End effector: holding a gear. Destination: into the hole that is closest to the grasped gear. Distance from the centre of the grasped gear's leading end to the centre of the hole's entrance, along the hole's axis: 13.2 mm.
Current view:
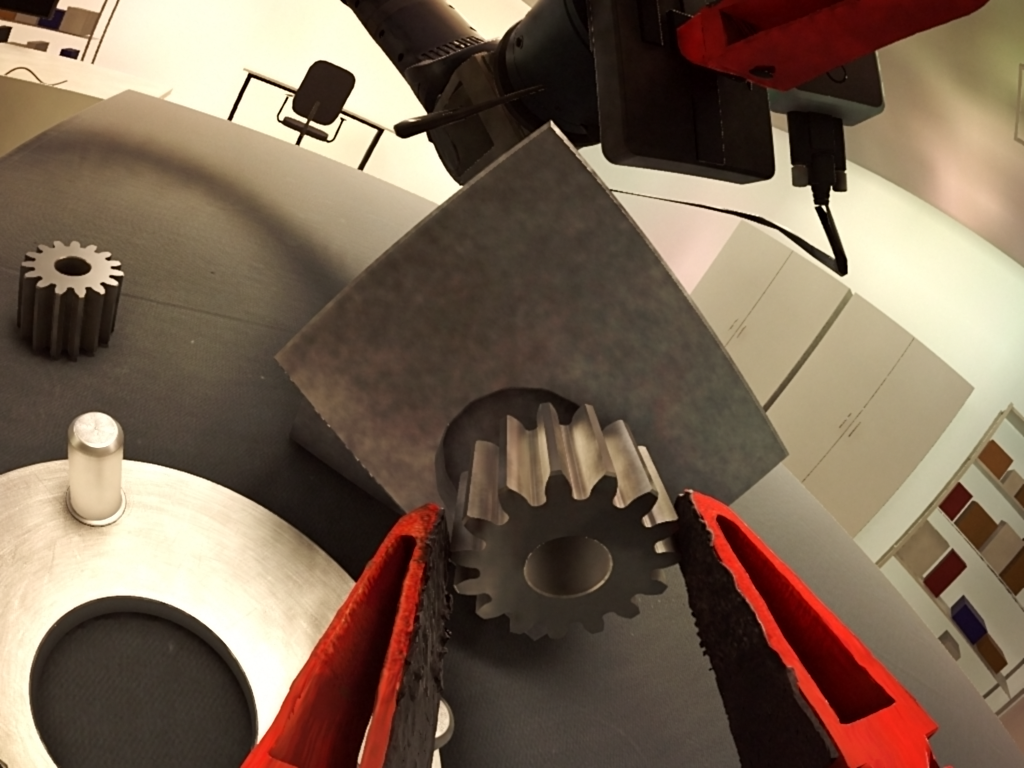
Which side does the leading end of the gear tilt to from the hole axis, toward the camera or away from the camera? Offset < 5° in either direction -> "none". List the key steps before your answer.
Leading end at (556, 488)
20 mm back along its center line: (565, 548)
If it were straight, that would be at (566, 529)
The difference has a component of 20.3 px away from the camera
At about 4.65 px/mm, that's 20.3 / 4.65 = 4.4 mm
Its tail end leans asin(4.4 / 20) = 13° that way, so its leading end points toward the camera
So: toward

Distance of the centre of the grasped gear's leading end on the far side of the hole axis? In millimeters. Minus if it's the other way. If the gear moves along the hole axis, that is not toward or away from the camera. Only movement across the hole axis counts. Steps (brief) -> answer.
Leading end at (556, 488), hole at (521, 472)
Gap along the axis ≈ 13.2 mm
Pushed straight in, it lands at (552, 467)
Its miss has a component of 1.0 px toward the camera
Scale that way ≈ 3.79 px/mm
Offset = 1.0 / 3.79 = 0.3 mm
So: -0.3

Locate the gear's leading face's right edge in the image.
(651, 474)

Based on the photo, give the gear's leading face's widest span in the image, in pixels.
190 px

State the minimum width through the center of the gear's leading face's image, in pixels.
155 px

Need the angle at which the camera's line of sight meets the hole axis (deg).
21°

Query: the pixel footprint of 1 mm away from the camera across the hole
3.8

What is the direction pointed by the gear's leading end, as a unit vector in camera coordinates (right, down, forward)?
[-0.01, -0.39, 0.92]

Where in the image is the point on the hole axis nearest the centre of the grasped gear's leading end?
(522, 493)
